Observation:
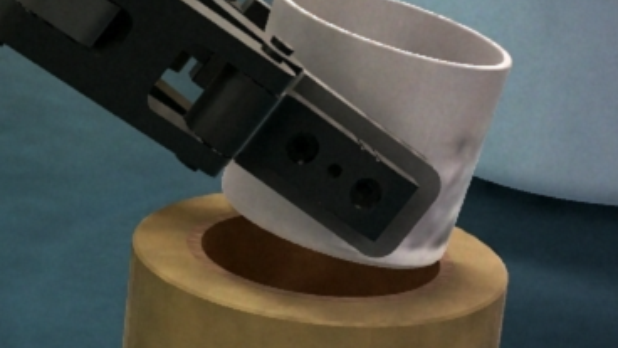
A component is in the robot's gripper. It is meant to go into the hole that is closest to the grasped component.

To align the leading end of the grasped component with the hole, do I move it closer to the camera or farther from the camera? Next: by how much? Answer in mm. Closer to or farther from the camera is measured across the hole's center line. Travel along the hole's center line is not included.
Farther, 5.2 mm

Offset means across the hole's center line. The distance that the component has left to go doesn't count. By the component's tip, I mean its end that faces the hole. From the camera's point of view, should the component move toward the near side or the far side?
Toward the far side.

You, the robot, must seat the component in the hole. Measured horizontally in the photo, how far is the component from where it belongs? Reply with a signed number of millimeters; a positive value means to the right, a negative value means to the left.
+1.3 mm

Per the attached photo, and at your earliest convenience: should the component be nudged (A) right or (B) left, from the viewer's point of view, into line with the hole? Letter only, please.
B

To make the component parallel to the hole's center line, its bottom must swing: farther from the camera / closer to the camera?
Farther

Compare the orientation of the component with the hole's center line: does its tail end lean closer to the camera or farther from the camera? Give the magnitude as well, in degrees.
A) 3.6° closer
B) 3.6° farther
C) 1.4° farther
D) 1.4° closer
B

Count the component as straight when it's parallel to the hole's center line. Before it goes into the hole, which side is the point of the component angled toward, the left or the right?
It's angled toward the left.

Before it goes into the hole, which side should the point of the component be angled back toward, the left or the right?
It should be angled back toward the right.
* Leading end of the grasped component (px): (330, 225)
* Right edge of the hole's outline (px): (440, 266)
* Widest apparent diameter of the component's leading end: 230 px
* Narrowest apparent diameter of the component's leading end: 61 px
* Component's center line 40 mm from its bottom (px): (388, 45)
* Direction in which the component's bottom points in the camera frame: [-0.29, 0.92, 0.25]
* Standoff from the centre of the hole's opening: 8.1 mm
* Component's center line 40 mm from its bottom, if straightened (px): (351, 40)
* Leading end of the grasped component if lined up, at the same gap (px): (324, 216)
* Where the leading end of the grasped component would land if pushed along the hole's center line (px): (326, 261)
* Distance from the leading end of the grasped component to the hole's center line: 5.4 mm
